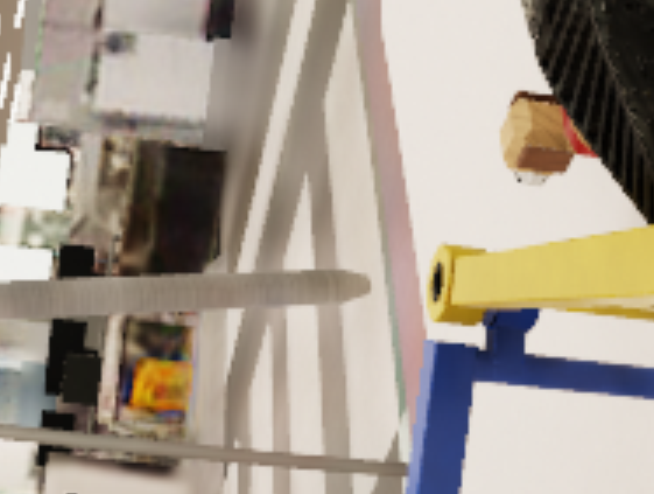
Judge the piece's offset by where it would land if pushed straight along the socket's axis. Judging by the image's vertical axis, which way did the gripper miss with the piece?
Down
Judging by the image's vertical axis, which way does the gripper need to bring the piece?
Up
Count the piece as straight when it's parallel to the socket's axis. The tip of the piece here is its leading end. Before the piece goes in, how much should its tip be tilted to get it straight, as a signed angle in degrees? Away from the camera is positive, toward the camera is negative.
-15°
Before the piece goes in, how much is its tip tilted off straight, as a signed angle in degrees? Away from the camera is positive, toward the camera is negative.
+15°
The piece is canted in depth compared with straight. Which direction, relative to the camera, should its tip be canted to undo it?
Toward the camera
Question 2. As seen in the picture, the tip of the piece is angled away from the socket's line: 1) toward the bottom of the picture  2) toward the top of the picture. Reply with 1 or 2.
2
